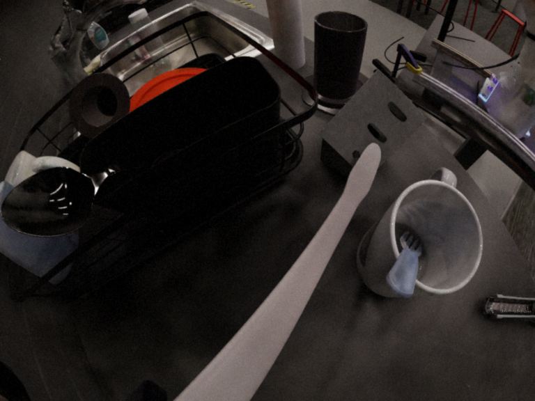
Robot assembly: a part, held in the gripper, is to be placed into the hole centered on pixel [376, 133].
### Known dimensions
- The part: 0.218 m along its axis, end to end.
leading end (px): (377, 145)
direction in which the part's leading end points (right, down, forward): [0.54, -0.51, 0.67]
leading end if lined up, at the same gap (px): (378, 134)
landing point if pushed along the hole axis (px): (375, 144)
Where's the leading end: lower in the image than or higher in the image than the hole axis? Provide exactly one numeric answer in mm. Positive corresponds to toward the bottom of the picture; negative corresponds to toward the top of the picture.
9.1
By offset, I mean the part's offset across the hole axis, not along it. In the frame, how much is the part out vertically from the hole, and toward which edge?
9.1 mm, toward the bottom edge
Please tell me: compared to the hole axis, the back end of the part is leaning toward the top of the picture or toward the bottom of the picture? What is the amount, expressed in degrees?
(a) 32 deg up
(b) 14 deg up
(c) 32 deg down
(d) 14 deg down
d
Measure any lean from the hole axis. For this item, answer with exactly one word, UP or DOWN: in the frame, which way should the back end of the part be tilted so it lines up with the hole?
UP
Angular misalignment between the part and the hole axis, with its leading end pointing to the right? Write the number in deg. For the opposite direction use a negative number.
16
